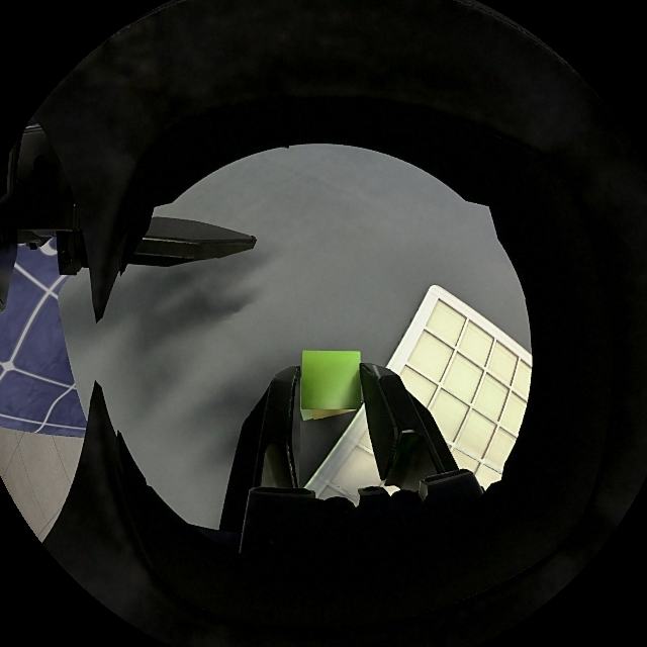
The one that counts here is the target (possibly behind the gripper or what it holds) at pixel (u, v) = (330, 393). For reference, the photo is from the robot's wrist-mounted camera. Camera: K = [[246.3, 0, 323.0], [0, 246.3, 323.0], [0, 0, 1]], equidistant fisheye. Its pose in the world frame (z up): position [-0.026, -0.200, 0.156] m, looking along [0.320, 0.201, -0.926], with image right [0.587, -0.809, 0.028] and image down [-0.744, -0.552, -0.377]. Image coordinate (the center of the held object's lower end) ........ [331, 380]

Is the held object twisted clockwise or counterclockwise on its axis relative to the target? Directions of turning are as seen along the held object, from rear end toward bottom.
Clockwise

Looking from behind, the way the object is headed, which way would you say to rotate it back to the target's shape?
Counterclockwise.

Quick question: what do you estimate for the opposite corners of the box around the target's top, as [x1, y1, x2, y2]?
[303, 367, 357, 420]

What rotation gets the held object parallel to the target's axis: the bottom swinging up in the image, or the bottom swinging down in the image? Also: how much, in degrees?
Hard to tell from this view: probably between 8 deg up and 37 deg down. I'd look again from closer, or from another side.

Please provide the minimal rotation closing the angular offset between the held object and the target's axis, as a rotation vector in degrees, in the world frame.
[-2, 1, 0]

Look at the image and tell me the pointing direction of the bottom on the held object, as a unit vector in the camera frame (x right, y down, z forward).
[-0.04, 0.34, 0.94]

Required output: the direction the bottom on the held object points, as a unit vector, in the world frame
[0.02, 0.03, -1.00]

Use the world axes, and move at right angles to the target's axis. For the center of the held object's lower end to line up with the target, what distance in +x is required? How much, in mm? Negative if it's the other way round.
-1

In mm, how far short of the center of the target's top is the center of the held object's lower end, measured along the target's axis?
Can't tell exactly from nearly end-on: roughly 28 to 44 mm. A side view would help.

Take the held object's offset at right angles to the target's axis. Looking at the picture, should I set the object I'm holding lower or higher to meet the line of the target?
lower

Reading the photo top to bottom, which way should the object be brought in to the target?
Toward the bottom

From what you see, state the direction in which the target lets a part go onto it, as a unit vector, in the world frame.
[0.00, 0.00, -1.00]

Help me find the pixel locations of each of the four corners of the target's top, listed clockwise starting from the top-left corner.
[303, 376], [346, 367], [357, 410], [313, 420]

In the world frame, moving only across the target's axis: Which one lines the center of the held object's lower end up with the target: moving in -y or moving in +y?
-y
